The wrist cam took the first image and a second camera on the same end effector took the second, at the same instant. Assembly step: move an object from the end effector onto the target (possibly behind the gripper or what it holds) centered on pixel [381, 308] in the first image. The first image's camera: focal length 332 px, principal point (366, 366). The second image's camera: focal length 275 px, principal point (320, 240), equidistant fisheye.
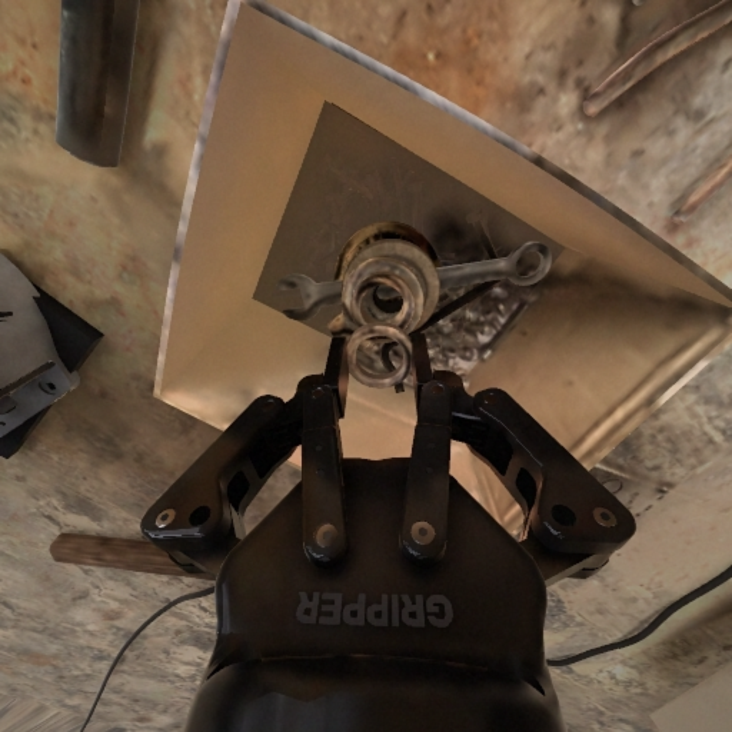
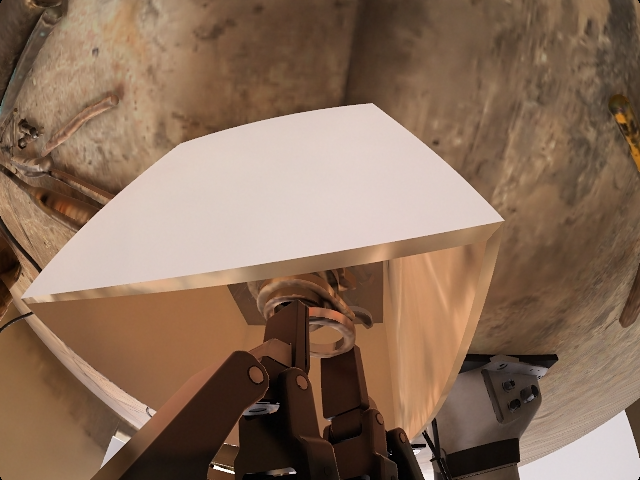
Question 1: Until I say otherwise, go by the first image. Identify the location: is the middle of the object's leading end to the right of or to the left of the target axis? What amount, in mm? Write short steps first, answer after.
Leading end at (379, 353), target at (381, 308)
Gap along the axis ≈ 16.1 mm
Pushed straight on, it lands at (380, 340)
Its miss has a component of 1.3 px to the left
Scale that way ≈ 1.81 px/mm
Offset = 1.3 / 1.81 = 0.7 mm
=> 0.7 mm left
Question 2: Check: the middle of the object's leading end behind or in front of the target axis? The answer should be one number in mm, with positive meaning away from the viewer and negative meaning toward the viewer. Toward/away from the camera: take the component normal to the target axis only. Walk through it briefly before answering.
The first image: leading end at (379, 353), target at (381, 308)
The second image: leading end at (319, 330), target at (294, 317)
Let g be the gap along the axis, d the offset away from the first image's camera, and s the offset to the right in the first image
s ≈ -0.7 mm
In the first image it looks 23.5 mm out along the axis: 0.34 g + 0.94 d + 0.01 s = 23.5
In the second image it looks 4.2 mm out along the axis: 0.79 g - 0.46 d - 0.41 s = 4.2
Solving: g = 16.1 mm, d = 19.2 mm
=> 19.2
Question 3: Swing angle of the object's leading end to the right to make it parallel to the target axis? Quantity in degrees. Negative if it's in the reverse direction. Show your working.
Leading end at (379, 353)
10 mm back along its center line: (379, 362)
If it were straight, that would be at (379, 363)
The difference has a component of 0.1 px to the left
At about 2.0 px/mm, that's 0.1 / 2.0 = 0.0 mm
Its rear end leans asin(0.0 / 10) = 0° that way
=> 0
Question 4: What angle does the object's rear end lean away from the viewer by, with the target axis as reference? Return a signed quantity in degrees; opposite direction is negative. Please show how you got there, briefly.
If it were straight, the object would be seen about 28° from end-on
It's seen about 27° from end-on
Its rear end leans 28 - 27 = 1° toward the viewer, so its leading end points away from the viewer
=> -1
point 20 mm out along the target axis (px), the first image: (381, 322)
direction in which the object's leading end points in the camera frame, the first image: [0.05, -0.48, 0.88]
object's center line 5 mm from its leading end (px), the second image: (317, 338)
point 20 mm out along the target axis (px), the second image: (288, 346)
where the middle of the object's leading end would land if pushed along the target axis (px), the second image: (321, 306)
